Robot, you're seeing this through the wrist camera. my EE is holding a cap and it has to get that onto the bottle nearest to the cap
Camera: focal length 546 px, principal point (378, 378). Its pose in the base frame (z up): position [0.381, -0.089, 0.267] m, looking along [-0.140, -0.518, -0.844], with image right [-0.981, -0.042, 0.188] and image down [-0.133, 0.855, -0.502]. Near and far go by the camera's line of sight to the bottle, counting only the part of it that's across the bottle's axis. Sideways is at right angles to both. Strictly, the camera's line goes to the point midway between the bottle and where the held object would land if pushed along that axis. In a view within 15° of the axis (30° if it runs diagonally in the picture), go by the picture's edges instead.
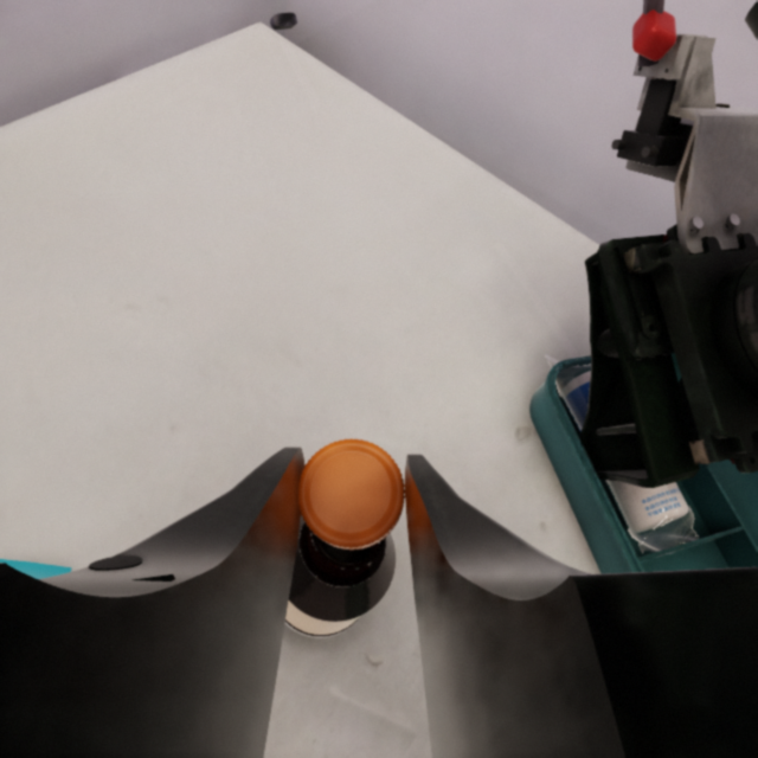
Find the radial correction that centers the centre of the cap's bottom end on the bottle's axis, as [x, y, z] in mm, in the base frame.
[-1.9, 4.1, 0.0]
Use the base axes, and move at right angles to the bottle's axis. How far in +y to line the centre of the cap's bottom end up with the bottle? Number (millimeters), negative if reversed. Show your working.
Move right ≈ 3.3 mm, along [-0.93, 0.37, 0.00]
Move away from the camera ≈ -3.1 mm, along [-0.37, -0.93, 0.00]
y: 3.3 × 0.37 + -3.1 × -0.93 = 4.1 mm
Answer: +4.1
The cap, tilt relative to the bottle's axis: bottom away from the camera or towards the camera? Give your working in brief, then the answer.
Bottom at (353, 496)
10 mm back along its center line: (351, 493)
If it were straight, that would be at (358, 485)
The difference has a component of 10.0 px towards the camera
At about 3.49 px/mm, that's 10.0 / 3.49 = 2.9 mm
Its tail end leans asin(2.9 / 10) = 17° that way, so its bottom points away from the camera
Answer: away
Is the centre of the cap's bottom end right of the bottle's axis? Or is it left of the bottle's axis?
left
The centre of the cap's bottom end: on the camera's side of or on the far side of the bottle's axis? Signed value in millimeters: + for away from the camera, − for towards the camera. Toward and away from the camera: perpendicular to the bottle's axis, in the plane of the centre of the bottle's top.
+3.1
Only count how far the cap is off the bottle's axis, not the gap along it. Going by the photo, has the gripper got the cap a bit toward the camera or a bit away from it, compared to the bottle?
A bit away from the camera, 3.1 mm.
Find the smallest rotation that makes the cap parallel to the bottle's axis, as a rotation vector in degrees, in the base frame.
[14, -10, 0]
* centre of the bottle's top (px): (349, 529)
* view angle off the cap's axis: 6°
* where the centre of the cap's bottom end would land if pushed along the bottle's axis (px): (344, 515)
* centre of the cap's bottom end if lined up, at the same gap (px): (358, 511)
